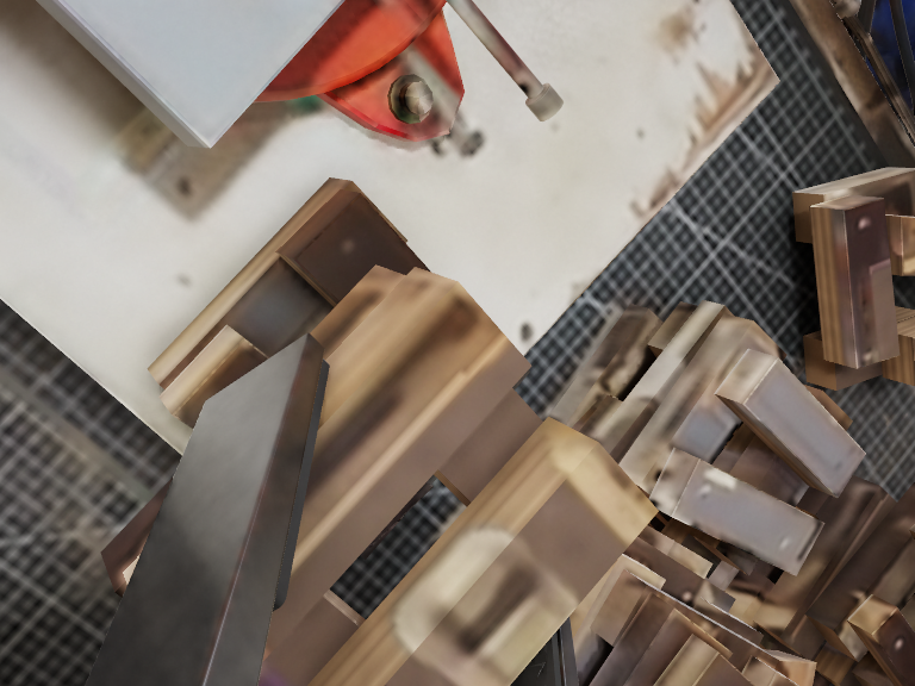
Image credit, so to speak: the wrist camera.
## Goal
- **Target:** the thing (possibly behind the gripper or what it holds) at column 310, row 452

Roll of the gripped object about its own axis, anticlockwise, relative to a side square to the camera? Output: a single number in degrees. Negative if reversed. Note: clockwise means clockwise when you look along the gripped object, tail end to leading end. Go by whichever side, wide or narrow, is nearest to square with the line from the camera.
+1

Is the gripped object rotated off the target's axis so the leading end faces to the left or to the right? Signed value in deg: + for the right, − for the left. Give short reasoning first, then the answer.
Leading end at [352, 503]
30 mm back along its center line: [414, 563]
If it were straight, that would be at [411, 562]
The difference has a component of 2.7 px to the right
At about 5.7 px/mm, that's 2.7 / 5.7 = 0.5 mm
Its tail end leans asin(0.5 / 30) = 1° that way, so its leading end points to the left
So: -1

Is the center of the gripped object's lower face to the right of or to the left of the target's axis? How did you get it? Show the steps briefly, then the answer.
Leading end at [352, 503], target at [310, 452]
Gap along the axis ≈ 35.0 mm
Pushed straight on, it lands at [299, 452]
Its miss has a component of 11.0 px to the left
Scale that way ≈ 4.42 px/mm
Offset = 11.0 / 4.42 = 2.5 mm
So: left
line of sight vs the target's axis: 24°
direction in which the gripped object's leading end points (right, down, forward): [-0.43, -0.20, 0.88]
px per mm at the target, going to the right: 4.4
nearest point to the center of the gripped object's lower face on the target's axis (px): [364, 503]
